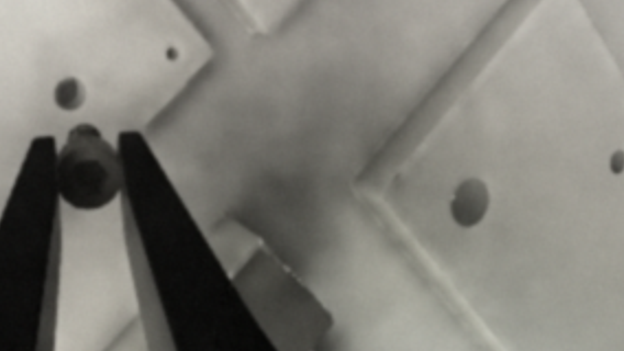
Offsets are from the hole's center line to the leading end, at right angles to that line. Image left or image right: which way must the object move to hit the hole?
Image right
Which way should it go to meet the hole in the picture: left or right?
Right
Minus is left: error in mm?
-3.2 mm
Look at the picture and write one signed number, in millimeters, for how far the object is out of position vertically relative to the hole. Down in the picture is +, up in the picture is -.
+7.4 mm
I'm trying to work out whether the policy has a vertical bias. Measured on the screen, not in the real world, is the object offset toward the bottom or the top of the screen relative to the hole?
Bottom
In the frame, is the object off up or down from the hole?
down
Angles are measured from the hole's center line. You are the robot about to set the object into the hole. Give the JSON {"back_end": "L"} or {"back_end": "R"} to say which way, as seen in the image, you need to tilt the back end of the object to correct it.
{"back_end": "R"}
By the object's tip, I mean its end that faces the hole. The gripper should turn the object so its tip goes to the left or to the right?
So the tip goes to the left.
